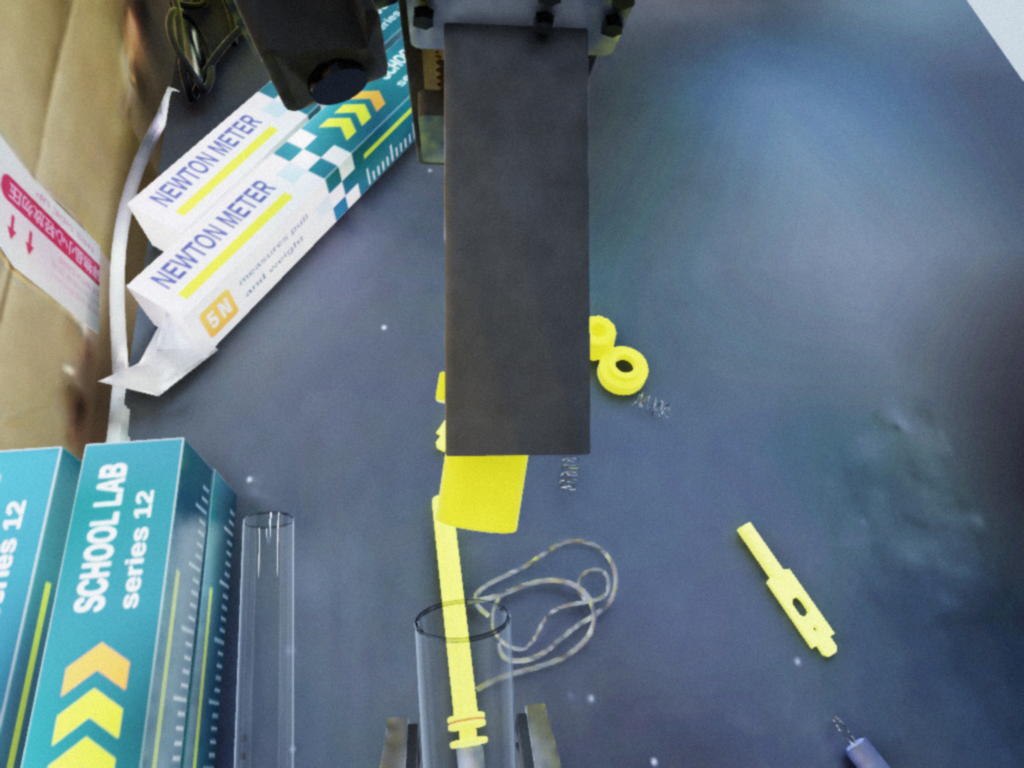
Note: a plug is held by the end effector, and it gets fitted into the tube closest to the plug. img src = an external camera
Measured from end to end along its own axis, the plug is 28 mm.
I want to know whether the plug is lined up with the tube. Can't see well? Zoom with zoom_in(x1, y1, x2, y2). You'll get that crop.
zoom_in(350, 420, 640, 710)
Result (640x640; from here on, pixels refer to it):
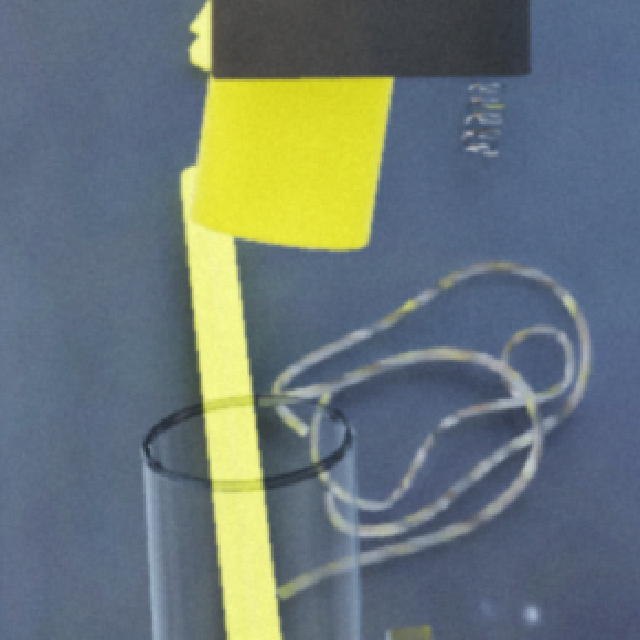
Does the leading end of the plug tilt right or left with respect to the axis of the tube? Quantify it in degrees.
Left, 12°
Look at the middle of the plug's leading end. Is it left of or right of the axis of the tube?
Right
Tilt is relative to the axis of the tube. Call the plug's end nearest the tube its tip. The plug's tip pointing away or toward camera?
toward
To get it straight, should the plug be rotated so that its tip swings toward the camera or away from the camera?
Away from the camera
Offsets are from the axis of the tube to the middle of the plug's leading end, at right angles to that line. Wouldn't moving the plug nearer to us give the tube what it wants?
Yes
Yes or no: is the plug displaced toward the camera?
No
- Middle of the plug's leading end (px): (278,233)
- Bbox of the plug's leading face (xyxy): [188, 216, 367, 251]
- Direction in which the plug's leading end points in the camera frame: [-0.15, 0.99, -0.09]
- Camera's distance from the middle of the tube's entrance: 14.4 cm
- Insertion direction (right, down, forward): [0.04, 1.00, 0.08]
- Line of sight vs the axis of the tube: 67°
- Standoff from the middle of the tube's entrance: 18 mm
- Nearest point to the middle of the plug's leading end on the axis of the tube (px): (238,239)
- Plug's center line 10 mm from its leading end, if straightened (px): (272,122)
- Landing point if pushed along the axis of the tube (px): (287,428)
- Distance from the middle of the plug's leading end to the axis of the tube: 4 mm
